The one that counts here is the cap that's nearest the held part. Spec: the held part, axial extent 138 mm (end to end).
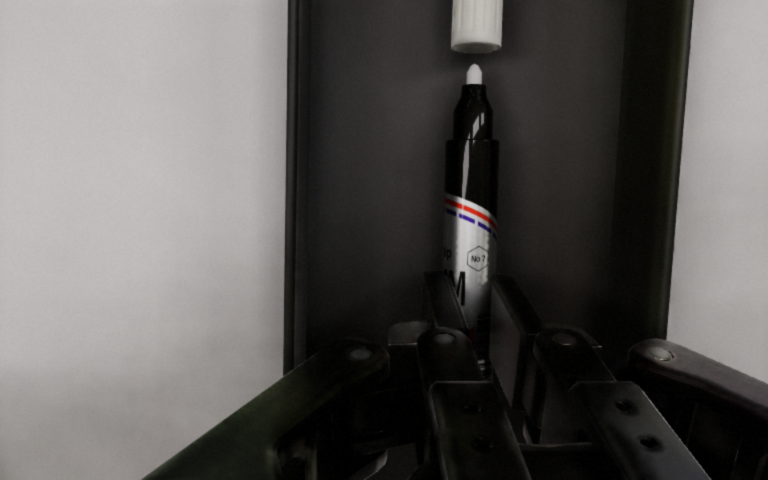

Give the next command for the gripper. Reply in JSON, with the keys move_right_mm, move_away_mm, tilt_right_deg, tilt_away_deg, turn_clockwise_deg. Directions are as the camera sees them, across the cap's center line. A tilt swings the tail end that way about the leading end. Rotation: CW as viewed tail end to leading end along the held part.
{"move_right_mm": 0.2, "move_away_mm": -1.5, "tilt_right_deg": -1, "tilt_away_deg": 0, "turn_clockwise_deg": 0}
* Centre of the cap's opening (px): [475, 48]
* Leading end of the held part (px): [474, 63]
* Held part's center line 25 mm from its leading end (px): [472, 154]
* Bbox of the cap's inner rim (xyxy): [454, 43, 497, 53]
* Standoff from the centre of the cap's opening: 3.7 mm
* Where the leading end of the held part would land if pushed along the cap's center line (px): [475, 50]
